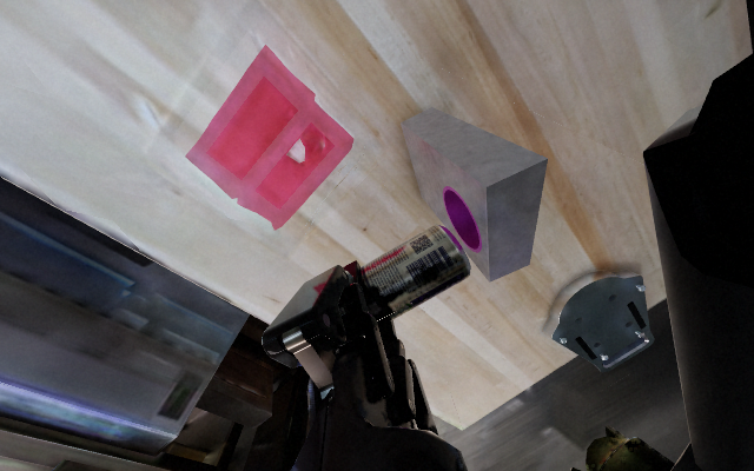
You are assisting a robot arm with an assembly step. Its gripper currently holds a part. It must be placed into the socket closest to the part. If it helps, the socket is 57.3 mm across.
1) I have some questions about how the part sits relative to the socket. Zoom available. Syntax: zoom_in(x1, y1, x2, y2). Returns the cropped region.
zoom_in(290, 130, 530, 370)
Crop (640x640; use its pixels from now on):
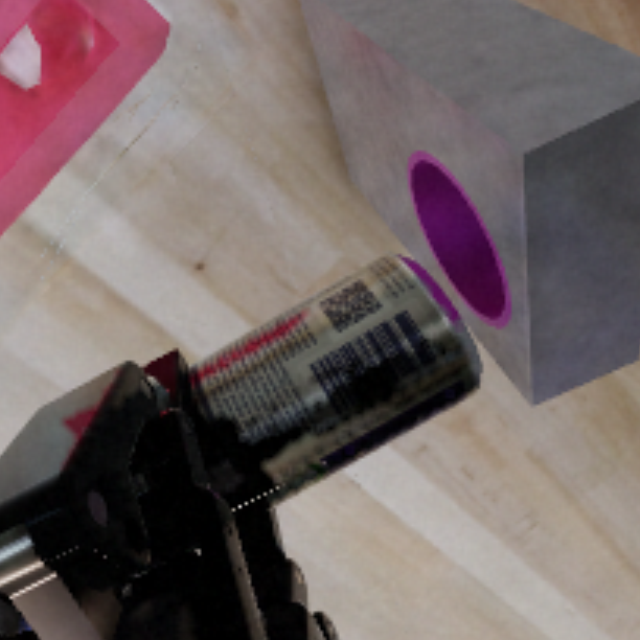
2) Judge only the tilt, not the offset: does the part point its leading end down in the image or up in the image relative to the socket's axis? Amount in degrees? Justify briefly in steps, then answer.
Leading end at (440, 315)
50 mm back along its center line: (306, 390)
If it were straight, that would be at (300, 378)
The difference has a component of 13.8 px down in the image
At about 3.09 px/mm, that's 13.8 / 3.09 = 4.5 mm
Its tail end leans asin(4.5 / 50) = 5° that way, so its leading end points up in the image
Answer: Up, 5°
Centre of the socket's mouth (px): (454, 240)
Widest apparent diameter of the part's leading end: 146 px
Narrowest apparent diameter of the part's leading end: 31 px
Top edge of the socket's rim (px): (414, 164)
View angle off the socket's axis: 73°
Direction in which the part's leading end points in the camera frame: [0.86, -0.50, -0.05]
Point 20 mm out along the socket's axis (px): (398, 266)
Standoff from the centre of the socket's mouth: 15.1 mm
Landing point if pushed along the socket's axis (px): (484, 295)
